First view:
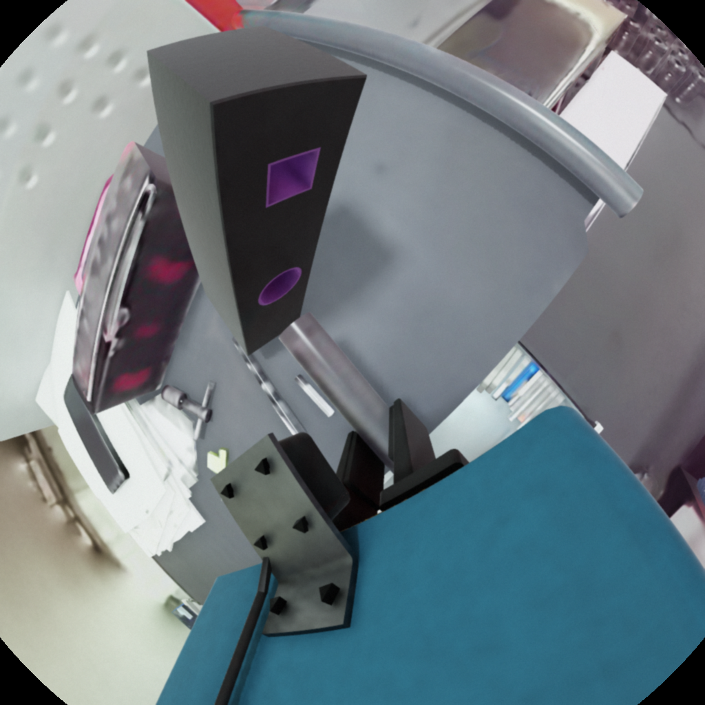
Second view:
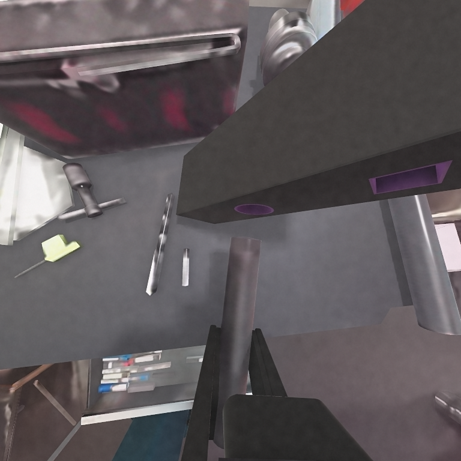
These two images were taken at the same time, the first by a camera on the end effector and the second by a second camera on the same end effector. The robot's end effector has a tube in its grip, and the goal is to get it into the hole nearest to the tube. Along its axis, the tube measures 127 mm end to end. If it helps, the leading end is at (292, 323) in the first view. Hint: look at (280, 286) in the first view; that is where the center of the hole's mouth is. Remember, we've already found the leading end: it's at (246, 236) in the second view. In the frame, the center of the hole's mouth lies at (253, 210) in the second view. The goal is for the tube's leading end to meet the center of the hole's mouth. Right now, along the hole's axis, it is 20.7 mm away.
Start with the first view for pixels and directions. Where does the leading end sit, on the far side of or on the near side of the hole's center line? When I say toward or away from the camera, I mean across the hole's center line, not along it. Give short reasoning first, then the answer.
The first view: leading end at (292, 323), hole at (280, 286)
The second view: leading end at (246, 236), hole at (253, 210)
Let g be the gap along the axis, d the offset away from the first view's camera, and s the offset to the right in the first view
s ≈ -6.3 mm
In the first view it looks 18.1 mm out along the axis: 0.92 g + 0.39 d + 0.01 s = 18.1
In the second view it looks -4.1 mm across the axis (right is positive): -0.54 d + 0.84 s = -4.1
Solving: g = 20.7 mm, d = -2.2 mm
=> near side

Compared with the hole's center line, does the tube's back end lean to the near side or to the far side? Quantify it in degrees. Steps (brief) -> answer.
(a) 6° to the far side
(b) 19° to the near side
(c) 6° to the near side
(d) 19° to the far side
If it were straight, the tube would be seen about 74° from end-on
It's seen about 80° from end-on
Its back end leans 80 - 74 = 6° to the far side, so its leading end points to the near side
=> a

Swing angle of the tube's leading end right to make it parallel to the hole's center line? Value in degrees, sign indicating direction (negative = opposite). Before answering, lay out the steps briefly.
Leading end at (292, 323)
50 mm back along its center line: (356, 401)
If it were straight, that would be at (355, 403)
The difference has a component of 1.7 px right
At about 2.05 px/mm, that's 1.7 / 2.05 = 0.8 mm
Its back end leans asin(0.8 / 50) = 1° that way, so its leading end points left
=> +1

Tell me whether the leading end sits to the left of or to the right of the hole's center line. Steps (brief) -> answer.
Leading end at (292, 323), hole at (280, 286)
Gap along the axis ≈ 20.7 mm
Pushed straight in, it lands at (269, 293)
Its miss has a component of 12.3 px left
Scale that way ≈ 1.94 px/mm
Offset = 12.3 / 1.94 = 6.3 mm
=> left
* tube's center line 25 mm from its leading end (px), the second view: (242, 273)
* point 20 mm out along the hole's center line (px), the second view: (252, 237)
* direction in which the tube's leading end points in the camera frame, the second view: [0.11, -0.99, 0.04]
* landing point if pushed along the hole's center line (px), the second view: (248, 207)
